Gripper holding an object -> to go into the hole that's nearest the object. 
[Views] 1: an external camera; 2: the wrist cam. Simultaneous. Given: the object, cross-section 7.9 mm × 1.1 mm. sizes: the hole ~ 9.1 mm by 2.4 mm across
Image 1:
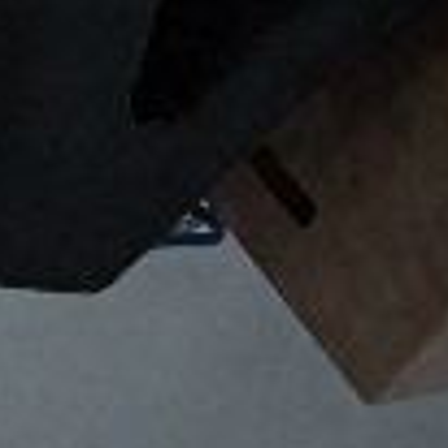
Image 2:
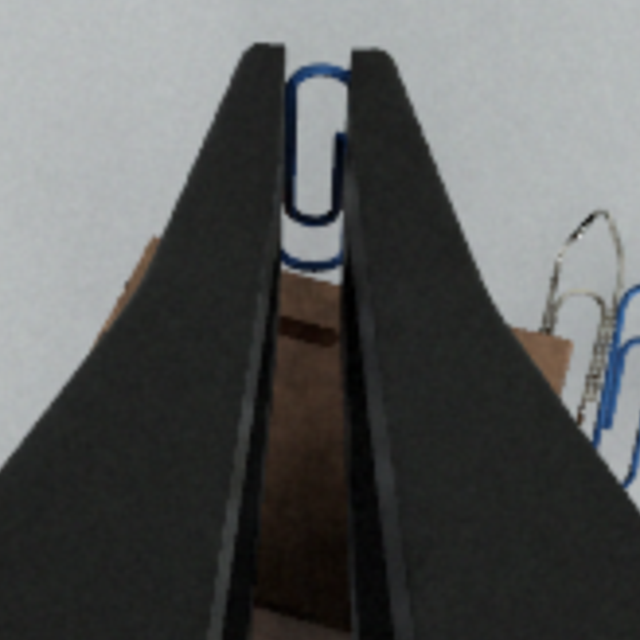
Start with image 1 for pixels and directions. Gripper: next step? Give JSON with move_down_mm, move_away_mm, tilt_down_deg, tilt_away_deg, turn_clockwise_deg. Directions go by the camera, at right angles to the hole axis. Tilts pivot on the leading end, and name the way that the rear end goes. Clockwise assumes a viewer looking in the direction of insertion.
{"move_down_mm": -2.5, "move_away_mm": -3.3, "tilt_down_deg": 3, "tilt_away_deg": 2, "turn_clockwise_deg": 14}
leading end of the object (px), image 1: [212, 217]
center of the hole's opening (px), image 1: [278, 180]
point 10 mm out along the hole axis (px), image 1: [188, 187]
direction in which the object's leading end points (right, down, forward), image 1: [0.80, 0.03, 0.60]
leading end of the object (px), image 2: [310, 270]
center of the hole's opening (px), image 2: [292, 328]
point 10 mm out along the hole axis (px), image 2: [294, 260]
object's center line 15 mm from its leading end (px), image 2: [314, 168]
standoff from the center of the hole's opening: 4.3 mm
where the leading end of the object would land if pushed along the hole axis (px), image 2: [309, 298]
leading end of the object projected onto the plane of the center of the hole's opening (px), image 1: [249, 213]
